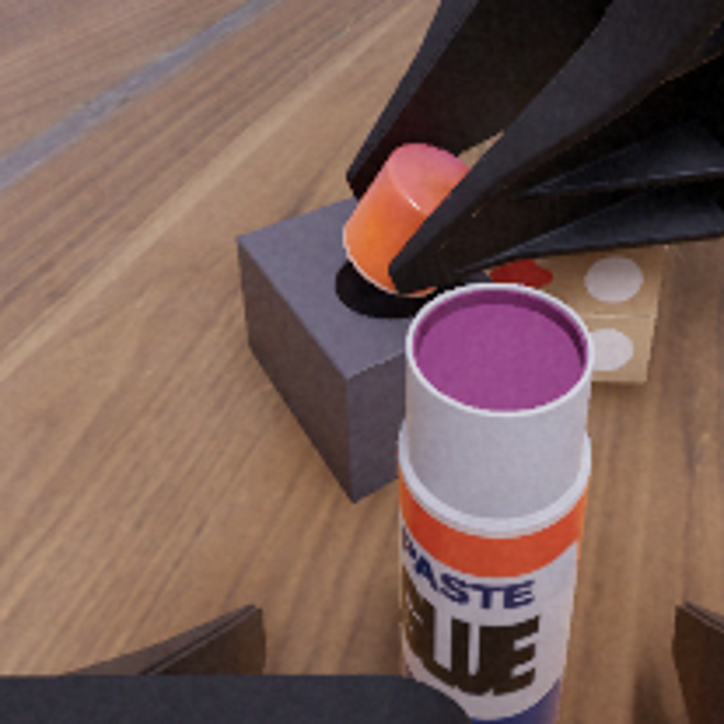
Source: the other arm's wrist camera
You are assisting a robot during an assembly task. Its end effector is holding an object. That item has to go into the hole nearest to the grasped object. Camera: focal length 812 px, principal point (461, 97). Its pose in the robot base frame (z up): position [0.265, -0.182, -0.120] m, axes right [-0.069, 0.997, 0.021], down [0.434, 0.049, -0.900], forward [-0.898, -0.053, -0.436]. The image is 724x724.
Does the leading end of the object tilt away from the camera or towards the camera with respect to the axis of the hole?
away
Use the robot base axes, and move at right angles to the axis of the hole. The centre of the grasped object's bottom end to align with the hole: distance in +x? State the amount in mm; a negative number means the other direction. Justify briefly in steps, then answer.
Move right ≈ -0.4 mm, along [-0.16, 0.99, 0.00]
Move away from the camera ≈ -0.7 mm, along [-0.99, -0.16, 0.00]
x: -0.4 × -0.16 + -0.7 × -0.99 = 0.8 mm
=> 0.8
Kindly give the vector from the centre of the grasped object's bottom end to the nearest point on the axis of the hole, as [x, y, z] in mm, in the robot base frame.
[0.8, -0.3, 0.0]
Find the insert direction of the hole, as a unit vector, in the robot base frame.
[0.00, 0.00, -1.00]
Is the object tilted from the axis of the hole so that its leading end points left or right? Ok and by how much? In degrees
left, 27 deg
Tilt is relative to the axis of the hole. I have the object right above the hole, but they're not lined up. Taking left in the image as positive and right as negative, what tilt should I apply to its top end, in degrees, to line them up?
27°
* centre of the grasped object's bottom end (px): (393, 251)
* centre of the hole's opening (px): (392, 280)
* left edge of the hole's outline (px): (334, 282)
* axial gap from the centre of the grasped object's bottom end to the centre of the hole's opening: 8.3 mm
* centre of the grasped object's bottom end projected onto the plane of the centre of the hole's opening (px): (394, 278)
